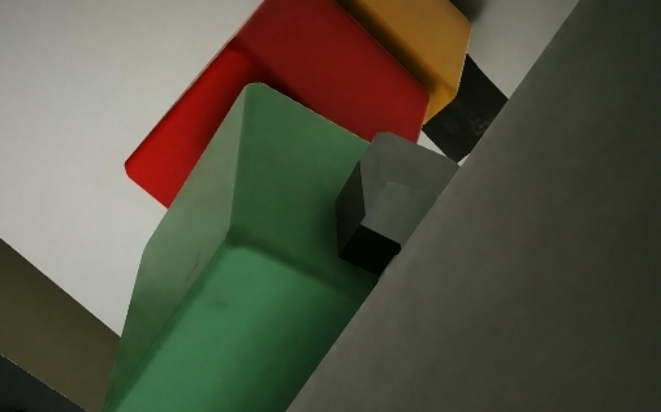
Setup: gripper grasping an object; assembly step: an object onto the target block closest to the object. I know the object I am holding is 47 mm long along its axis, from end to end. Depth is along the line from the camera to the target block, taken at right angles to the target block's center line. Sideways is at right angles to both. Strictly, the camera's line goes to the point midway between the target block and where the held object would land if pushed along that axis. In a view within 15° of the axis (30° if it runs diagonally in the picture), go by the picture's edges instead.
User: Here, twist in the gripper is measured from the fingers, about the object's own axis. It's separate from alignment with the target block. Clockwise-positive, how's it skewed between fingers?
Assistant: +6°
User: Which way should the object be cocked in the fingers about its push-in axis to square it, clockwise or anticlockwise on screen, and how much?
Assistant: anticlockwise, 6°
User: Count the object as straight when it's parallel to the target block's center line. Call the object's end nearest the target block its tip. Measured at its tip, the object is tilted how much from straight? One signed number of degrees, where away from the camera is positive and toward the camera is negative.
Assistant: +7°
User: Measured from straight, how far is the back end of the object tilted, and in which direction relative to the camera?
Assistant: 7°, toward the camera
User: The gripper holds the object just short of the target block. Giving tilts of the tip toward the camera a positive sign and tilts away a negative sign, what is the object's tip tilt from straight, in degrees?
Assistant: -7°
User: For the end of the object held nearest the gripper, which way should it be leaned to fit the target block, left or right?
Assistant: left
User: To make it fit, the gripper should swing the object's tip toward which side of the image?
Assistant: Right
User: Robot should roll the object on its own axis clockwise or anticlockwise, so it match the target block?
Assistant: clockwise
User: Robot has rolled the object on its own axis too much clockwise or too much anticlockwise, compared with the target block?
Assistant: anticlockwise
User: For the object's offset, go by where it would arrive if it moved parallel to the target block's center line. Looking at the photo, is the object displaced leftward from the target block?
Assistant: No
